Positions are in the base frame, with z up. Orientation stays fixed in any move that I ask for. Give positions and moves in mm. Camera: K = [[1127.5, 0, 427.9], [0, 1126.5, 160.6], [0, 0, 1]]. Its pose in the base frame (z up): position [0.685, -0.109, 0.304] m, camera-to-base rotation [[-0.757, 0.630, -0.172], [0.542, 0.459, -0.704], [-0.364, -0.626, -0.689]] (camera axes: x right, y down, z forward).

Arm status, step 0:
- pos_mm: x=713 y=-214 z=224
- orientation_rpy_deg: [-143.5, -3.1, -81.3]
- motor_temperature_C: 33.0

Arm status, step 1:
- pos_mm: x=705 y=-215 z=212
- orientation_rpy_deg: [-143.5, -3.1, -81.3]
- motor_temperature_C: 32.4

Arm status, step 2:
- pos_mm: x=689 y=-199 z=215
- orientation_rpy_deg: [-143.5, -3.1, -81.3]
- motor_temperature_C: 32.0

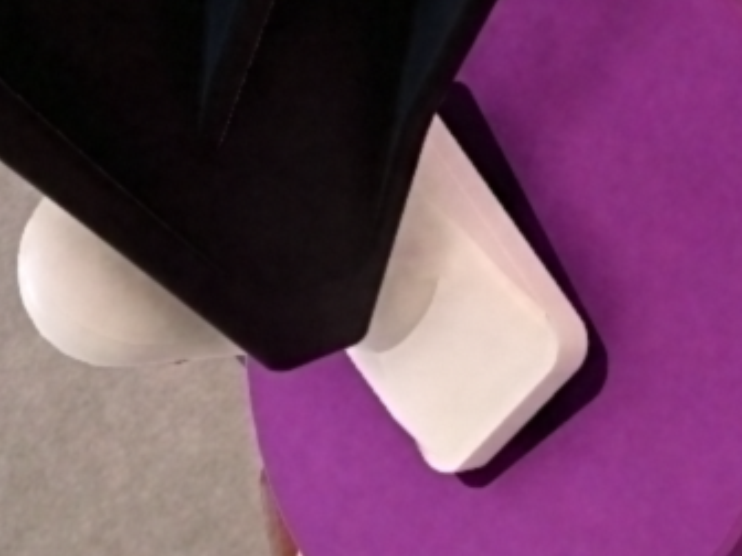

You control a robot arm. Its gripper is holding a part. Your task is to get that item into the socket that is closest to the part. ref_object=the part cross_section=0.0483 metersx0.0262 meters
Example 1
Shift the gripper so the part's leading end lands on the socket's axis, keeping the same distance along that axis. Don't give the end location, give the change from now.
x=1 y=0 z=-1
